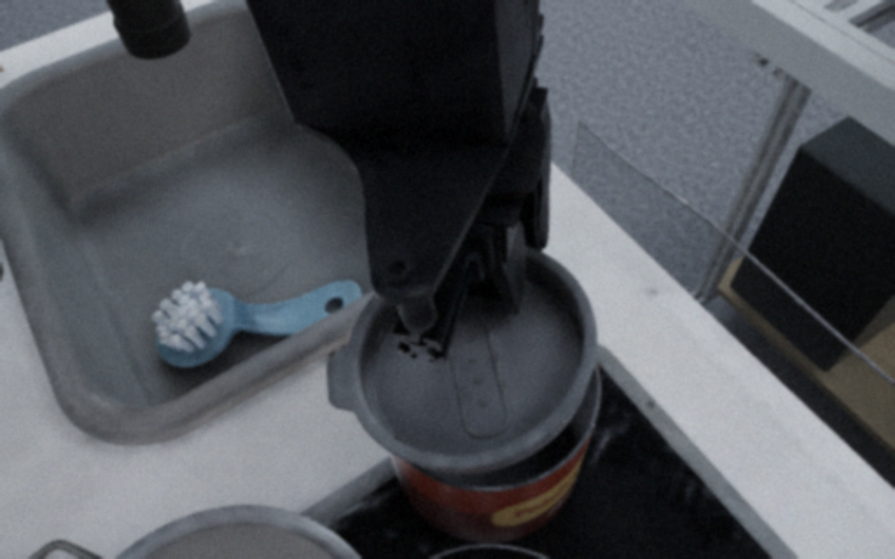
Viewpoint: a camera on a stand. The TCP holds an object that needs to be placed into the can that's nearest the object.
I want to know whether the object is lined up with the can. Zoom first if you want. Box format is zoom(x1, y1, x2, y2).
zoom(260, 69, 750, 559)
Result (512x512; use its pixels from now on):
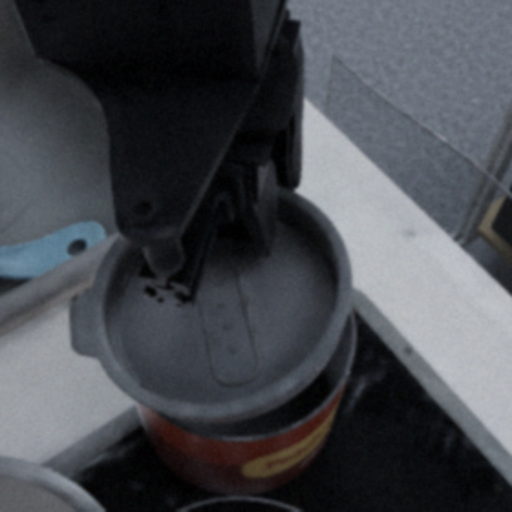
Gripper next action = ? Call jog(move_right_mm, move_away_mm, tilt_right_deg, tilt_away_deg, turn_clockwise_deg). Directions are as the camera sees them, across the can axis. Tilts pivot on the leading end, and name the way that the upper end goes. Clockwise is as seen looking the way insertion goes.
jog(2.9, 2.9, 13, -1, 0)
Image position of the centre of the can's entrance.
(235, 323)
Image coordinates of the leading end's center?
(224, 306)
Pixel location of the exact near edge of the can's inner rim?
(238, 437)
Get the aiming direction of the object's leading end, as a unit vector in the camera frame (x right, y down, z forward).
[0.27, 0.57, 0.78]
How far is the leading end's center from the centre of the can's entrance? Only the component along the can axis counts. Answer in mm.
15.6 mm
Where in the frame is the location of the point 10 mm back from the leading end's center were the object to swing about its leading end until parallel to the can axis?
(223, 286)
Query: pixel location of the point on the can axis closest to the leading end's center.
(235, 296)
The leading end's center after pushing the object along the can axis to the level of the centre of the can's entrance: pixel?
(225, 333)
